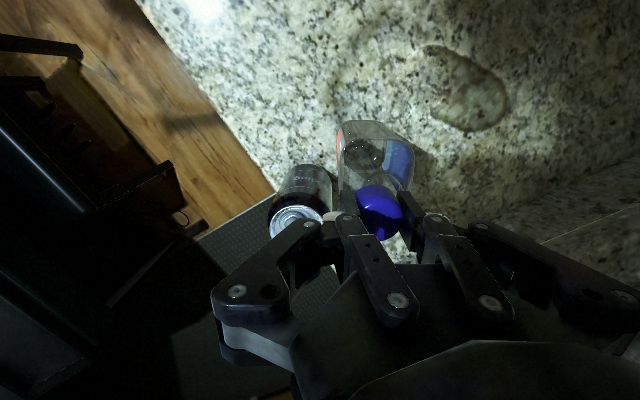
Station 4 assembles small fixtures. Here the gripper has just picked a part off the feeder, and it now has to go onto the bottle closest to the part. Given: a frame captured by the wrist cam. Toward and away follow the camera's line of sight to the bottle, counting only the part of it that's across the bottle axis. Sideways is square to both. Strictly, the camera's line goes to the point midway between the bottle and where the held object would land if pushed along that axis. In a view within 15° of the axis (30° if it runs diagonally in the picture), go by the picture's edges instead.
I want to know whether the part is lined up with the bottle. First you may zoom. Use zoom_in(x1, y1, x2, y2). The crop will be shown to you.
zoom_in(310, 120, 440, 250)
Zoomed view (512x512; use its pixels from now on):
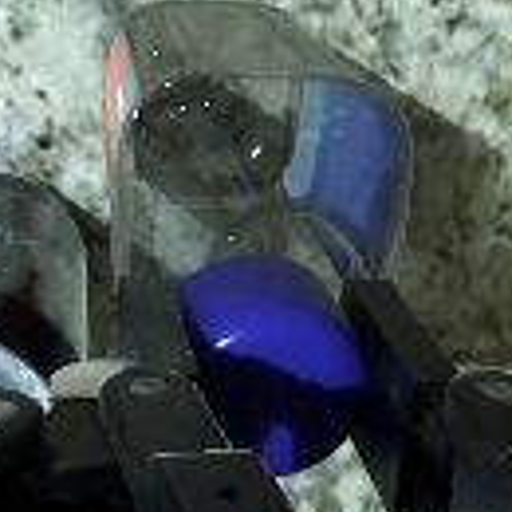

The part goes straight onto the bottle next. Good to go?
Not yet. Tilt the part's tail end 5° toward the camera, pivoting on its leading end. Move the part 10.6 mm right and 5.1 mm away from the camera. Then slide it straight on.
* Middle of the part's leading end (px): [245, 339]
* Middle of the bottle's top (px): [302, 309]
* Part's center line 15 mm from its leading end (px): [264, 389]
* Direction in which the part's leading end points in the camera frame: [-0.02, -0.48, 0.88]
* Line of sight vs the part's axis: 32°
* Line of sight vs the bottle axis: 26°
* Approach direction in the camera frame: [0.03, -0.41, 0.91]
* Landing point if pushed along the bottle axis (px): [234, 307]
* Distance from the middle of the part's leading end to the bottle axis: 11.8 mm
